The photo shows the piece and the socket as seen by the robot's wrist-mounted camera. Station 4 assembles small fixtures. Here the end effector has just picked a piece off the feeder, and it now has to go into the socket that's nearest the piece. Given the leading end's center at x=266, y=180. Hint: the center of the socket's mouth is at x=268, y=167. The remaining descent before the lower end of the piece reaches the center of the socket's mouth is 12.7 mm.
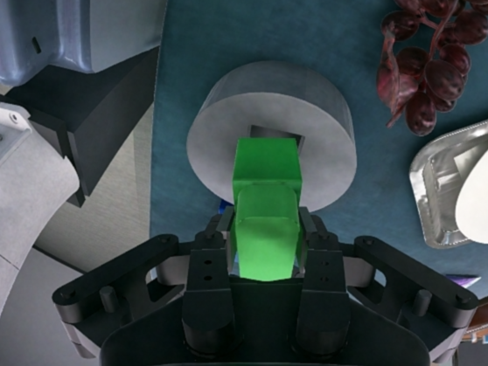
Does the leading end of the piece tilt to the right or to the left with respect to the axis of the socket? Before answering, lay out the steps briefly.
Leading end at x=266, y=180
50 mm back along its center line: x=266, y=246
If it were straight, that would be at x=251, y=252
The difference has a component of 12.9 px to the right
At about 1.96 px/mm, that's 12.9 / 1.96 = 6.6 mm
Its tail end leans asin(6.6 / 50) = 8° that way, so its leading end points to the left
=> left
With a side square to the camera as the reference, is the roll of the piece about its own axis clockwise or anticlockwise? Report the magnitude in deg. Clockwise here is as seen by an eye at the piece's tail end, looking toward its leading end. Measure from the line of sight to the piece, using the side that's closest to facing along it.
clockwise, 1°
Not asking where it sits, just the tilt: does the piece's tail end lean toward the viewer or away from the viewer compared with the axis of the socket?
toward
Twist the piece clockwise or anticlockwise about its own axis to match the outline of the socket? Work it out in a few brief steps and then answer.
Across its leading end, its midline runs from x=240, y=180 to x=292, y=180
Matched to the socket, that would run from x=240, y=177 to x=291, y=183
So it's rolled about 8° anticlockwise
=> clockwise
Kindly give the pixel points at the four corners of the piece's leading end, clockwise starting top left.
x=237, y=136, x=296, y=137, x=288, y=215, x=242, y=214
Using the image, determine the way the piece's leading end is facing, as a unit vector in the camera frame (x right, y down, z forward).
[0.03, -0.64, 0.77]
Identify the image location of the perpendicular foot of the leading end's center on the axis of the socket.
x=266, y=182
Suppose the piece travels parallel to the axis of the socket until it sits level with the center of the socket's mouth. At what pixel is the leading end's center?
x=269, y=166
